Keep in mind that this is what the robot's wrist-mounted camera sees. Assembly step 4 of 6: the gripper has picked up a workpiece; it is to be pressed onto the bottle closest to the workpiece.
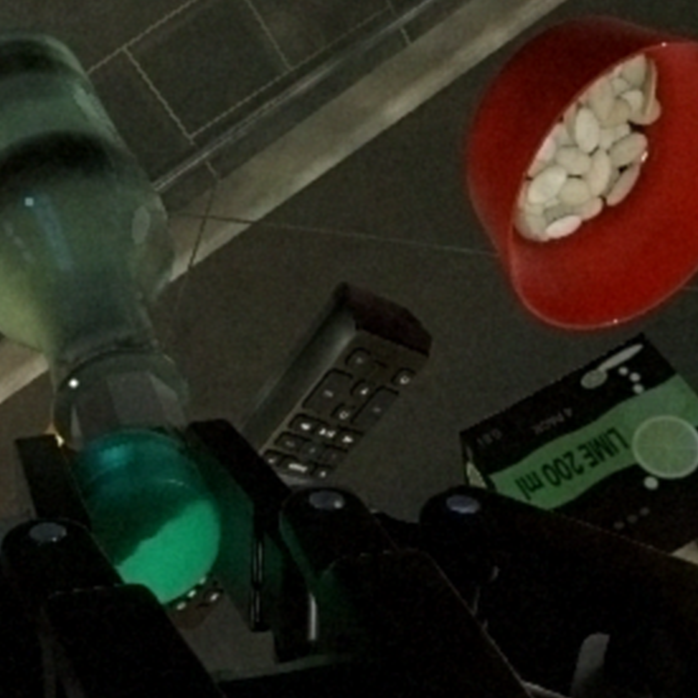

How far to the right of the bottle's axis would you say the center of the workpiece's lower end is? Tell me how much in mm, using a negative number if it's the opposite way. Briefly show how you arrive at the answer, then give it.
Leading end at x=126, y=495, bottle at x=139, y=461
Gap along the axis ≈ 6.5 mm
Pushed straight on, it lands at x=119, y=469
Its miss has a component of 21.4 px left
Scale that way ≈ 5.62 px/mm
Offset = 21.4 / 5.62 = 3.8 mm
Answer: -3.8

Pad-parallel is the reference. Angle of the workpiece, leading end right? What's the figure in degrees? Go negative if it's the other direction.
0

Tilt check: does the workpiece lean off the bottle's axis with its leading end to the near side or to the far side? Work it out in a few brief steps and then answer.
Leading end at x=126, y=495
10 mm back along its center line: x=139, y=524
If it were straight, that would be at x=139, y=539
The difference has a component of 11.8 px to the near side
At about 3.76 px/mm, that's 11.8 / 3.76 = 3.1 mm
Its rear end leans asin(3.1 / 10) = 18° that way, so its leading end points to the far side
Answer: Far side

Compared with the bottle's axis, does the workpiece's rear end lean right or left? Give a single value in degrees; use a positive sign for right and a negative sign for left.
4
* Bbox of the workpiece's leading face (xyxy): [53, 428, 198, 559]
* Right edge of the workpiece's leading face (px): x=196, y=471
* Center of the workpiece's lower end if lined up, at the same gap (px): x=147, y=488
